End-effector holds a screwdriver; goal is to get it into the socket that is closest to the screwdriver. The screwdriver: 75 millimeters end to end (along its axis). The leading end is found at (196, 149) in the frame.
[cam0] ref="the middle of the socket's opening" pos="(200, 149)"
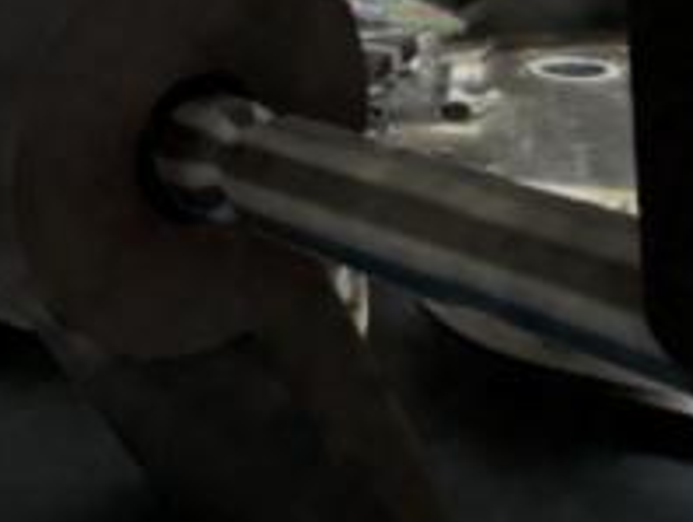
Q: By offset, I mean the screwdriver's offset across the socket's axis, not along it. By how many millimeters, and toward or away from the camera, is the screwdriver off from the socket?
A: 0.7 mm toward the camera.
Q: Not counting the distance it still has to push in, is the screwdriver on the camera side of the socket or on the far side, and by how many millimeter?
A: On the camera side, 0.7 mm.
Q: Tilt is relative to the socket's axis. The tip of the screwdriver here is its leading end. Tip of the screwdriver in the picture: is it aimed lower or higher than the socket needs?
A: lower
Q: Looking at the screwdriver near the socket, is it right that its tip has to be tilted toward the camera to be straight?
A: Yes
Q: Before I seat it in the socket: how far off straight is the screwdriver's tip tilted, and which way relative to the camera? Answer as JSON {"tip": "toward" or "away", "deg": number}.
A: {"tip": "away", "deg": 5}
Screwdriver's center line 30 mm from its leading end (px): (518, 254)
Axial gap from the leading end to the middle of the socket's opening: 0.4 mm
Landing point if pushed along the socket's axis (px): (192, 147)
